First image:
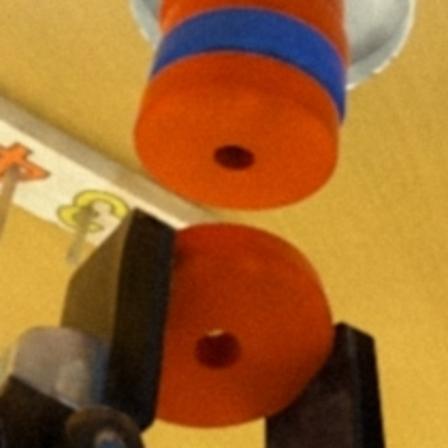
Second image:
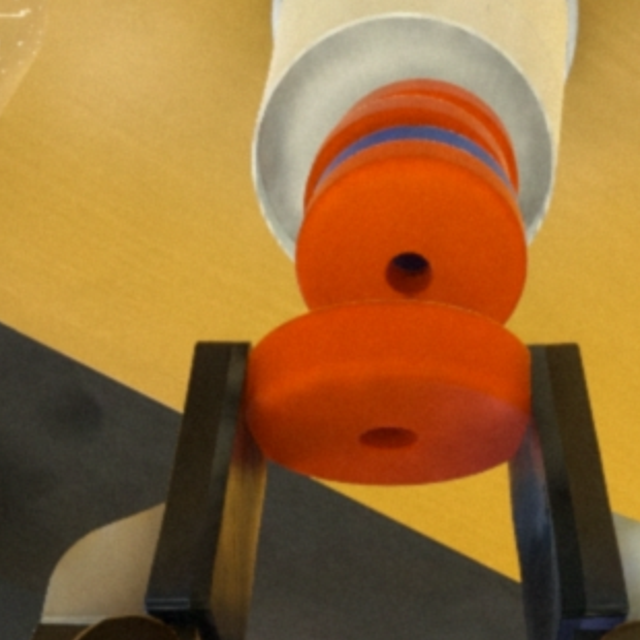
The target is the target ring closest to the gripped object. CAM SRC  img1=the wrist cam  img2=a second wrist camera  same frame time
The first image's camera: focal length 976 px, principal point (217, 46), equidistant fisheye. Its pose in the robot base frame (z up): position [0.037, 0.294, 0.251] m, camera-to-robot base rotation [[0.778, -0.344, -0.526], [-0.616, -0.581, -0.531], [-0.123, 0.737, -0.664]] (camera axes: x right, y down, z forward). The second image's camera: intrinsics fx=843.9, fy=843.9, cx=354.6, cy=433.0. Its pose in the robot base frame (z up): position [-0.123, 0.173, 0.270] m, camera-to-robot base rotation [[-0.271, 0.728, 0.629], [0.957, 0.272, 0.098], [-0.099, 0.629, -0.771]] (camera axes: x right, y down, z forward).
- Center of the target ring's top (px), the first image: (233, 158)
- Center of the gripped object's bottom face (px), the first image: (212, 312)
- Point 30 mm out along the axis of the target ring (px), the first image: (212, 307)
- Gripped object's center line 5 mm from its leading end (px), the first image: (215, 331)
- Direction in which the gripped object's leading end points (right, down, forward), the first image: [-0.10, -0.39, 0.91]
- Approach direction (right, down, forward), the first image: [0.12, -0.74, 0.66]
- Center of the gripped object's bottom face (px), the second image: (389, 370)
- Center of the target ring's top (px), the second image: (408, 274)
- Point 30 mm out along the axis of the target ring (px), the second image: (397, 384)
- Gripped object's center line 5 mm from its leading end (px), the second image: (389, 405)
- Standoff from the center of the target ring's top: 30 mm
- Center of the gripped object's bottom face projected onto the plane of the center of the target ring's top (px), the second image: (401, 263)
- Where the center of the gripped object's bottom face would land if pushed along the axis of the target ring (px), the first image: (232, 165)
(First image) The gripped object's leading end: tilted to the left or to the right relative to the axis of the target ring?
Left
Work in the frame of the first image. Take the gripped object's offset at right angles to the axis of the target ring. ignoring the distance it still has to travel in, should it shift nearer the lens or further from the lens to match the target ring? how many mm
nearer the lens, 2 mm
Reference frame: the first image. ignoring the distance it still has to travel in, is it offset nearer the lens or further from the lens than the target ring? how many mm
further from the lens, 2 mm
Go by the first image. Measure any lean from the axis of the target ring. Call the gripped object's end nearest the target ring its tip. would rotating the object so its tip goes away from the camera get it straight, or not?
no
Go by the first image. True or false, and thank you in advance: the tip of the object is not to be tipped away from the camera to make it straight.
True
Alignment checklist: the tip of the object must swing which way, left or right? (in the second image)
right
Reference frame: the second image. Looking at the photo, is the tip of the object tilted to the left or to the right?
To the left.
